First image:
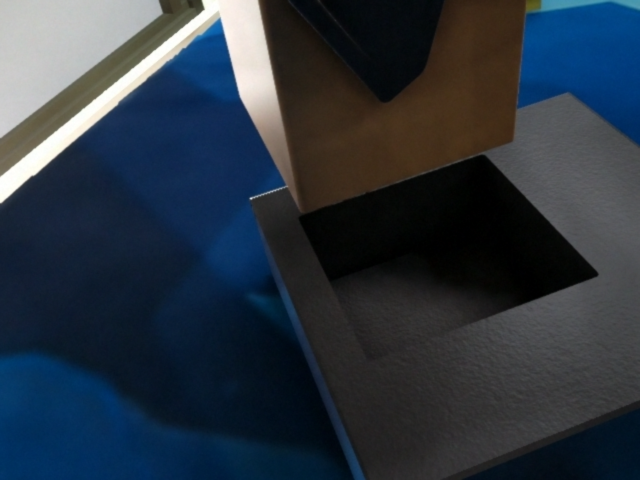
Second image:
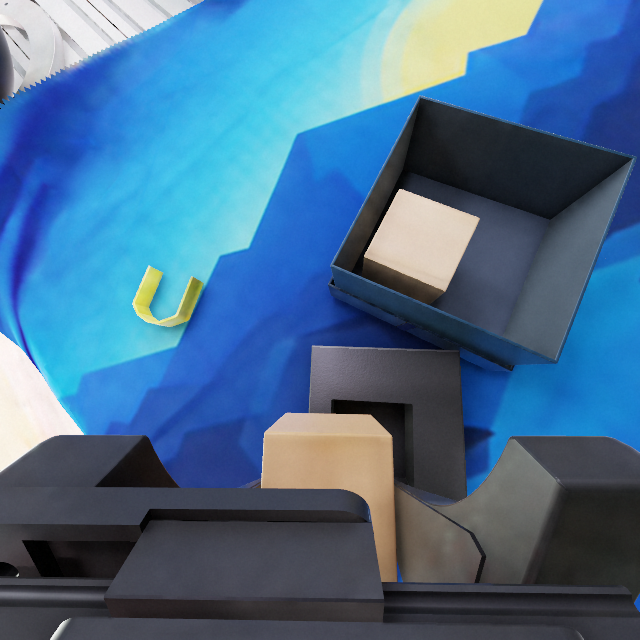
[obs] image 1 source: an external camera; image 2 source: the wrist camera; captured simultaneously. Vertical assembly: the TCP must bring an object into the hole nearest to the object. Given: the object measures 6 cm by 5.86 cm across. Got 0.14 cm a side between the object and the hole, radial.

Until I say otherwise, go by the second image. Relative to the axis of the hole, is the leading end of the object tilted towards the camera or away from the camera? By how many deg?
Away, 1.2 deg

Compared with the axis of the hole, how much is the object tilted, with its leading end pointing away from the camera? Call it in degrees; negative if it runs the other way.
+1.2

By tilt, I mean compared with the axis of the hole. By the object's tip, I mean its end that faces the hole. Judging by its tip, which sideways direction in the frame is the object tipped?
Left

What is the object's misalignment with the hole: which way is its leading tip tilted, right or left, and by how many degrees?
Left, 4.8 degrees

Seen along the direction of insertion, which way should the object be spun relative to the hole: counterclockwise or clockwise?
It should be spun clockwise.

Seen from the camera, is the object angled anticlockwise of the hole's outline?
Yes

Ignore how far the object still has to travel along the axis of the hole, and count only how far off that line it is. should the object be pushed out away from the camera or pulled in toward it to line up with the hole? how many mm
pulled in toward the camera, 5 mm

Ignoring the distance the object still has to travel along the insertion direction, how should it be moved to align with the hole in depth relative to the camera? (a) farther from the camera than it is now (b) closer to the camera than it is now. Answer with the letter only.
b
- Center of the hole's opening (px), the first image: (434, 243)
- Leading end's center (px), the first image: (367, 118)
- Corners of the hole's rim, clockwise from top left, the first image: (297, 216), (483, 153), (600, 275), (368, 361)
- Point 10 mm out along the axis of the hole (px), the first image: (431, 215)
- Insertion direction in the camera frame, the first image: [0.17, 0.74, 0.65]
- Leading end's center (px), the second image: (327, 461)
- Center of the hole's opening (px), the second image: (370, 445)
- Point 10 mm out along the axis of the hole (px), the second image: (371, 449)
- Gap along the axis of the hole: 26 mm
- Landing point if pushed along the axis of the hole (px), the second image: (330, 449)
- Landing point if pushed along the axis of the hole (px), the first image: (377, 191)
